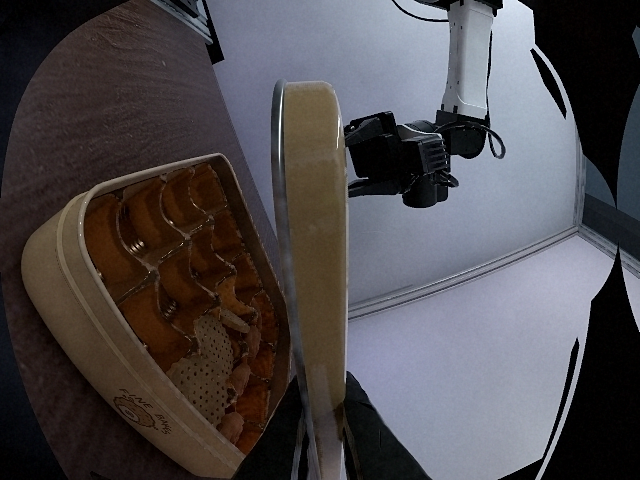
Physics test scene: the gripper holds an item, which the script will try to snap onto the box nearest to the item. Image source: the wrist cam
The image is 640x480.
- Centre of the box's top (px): [239, 295]
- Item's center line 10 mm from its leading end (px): [322, 275]
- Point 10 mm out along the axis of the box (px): [253, 291]
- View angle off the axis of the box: 66°
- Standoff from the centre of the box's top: 47.0 mm
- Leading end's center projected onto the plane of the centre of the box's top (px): [232, 295]
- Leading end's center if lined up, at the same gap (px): [308, 276]
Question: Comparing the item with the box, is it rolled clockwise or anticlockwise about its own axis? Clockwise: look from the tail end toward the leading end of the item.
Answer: Anticlockwise
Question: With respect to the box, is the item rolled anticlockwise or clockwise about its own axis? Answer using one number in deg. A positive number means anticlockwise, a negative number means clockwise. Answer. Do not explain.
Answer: 4
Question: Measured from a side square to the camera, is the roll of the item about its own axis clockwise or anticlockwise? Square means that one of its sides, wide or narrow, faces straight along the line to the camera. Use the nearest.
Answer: Anticlockwise
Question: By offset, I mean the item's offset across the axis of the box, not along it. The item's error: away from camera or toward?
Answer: Toward the camera.
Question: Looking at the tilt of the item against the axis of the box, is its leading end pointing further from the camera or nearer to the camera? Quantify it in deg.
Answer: 8° nearer
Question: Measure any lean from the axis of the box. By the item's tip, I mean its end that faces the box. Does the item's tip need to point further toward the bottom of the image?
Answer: Yes
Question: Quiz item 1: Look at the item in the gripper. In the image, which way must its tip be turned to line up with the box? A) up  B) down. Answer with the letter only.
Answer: B
